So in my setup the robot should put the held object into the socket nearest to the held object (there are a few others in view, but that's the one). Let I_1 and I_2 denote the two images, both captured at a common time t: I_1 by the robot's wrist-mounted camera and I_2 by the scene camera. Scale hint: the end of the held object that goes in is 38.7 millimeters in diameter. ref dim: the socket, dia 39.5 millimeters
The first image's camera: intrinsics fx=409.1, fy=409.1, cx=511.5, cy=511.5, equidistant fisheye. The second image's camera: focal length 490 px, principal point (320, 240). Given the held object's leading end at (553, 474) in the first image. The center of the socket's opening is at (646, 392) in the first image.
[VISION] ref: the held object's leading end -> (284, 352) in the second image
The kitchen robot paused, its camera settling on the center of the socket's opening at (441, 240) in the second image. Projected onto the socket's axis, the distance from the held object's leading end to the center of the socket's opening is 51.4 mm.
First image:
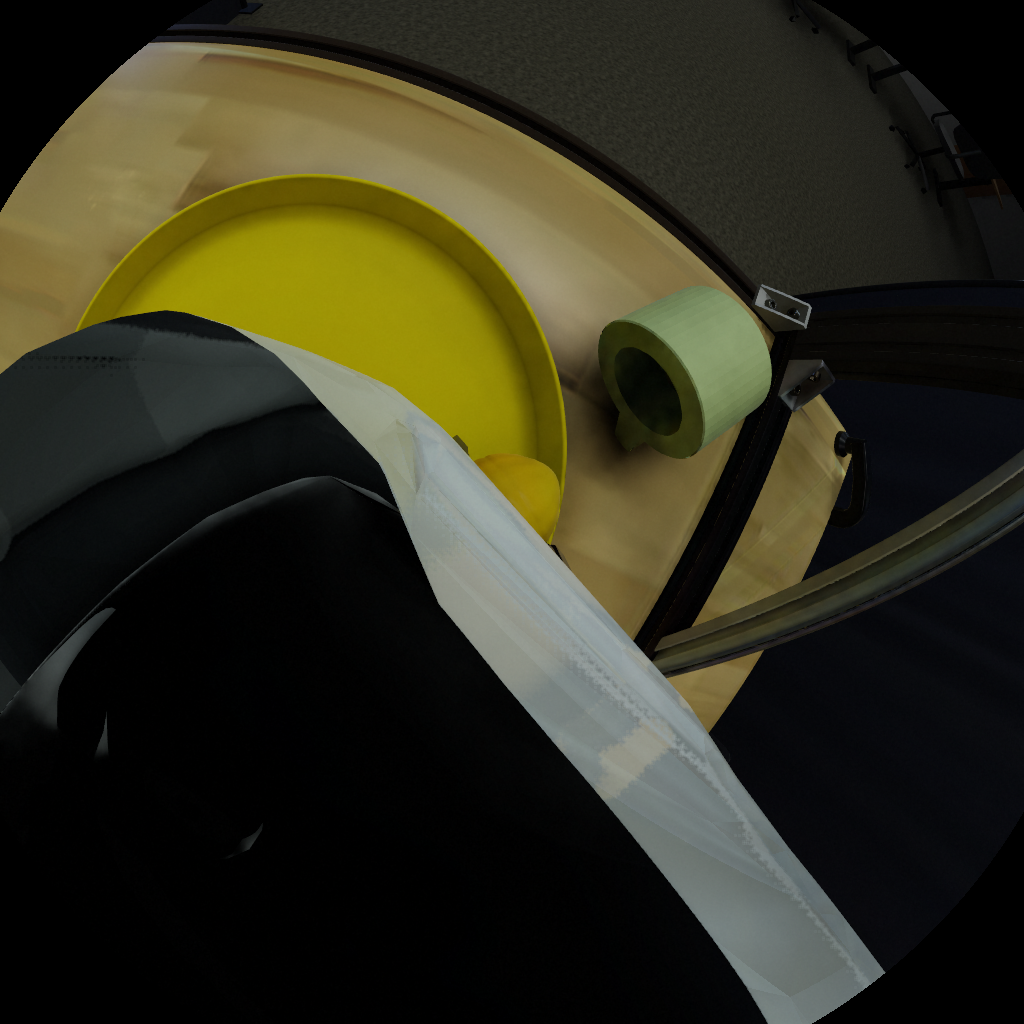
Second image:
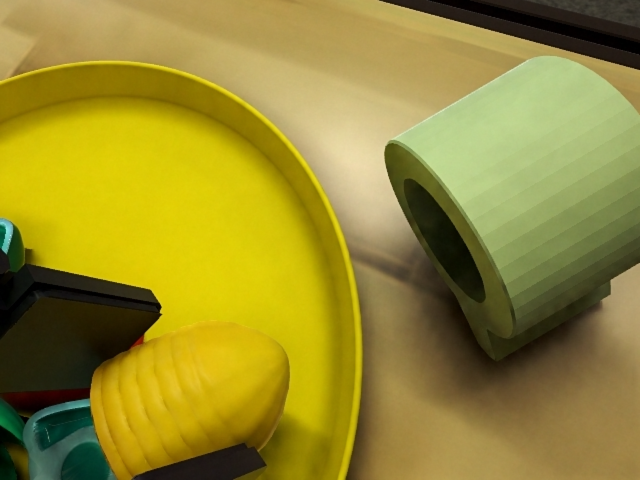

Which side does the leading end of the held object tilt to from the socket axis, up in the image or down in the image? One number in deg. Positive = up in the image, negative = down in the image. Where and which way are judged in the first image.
1.1
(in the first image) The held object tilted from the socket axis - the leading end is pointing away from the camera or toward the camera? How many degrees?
away, 2.7°
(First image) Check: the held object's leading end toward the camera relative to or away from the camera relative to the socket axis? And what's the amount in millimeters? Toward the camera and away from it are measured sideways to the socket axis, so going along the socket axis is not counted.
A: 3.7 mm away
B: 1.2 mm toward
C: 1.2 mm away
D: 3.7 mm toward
D
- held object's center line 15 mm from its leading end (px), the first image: (518, 497)
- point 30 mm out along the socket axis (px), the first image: (587, 428)
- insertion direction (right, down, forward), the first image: [0.84, -0.54, 0.11]
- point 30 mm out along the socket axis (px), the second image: (347, 295)
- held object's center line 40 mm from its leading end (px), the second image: (146, 431)
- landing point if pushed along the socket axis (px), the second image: (455, 251)
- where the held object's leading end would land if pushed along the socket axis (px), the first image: (660, 406)
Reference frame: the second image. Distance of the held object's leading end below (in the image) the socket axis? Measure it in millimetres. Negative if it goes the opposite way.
4.4
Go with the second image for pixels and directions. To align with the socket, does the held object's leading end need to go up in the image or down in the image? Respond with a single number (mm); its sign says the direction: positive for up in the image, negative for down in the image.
4.4
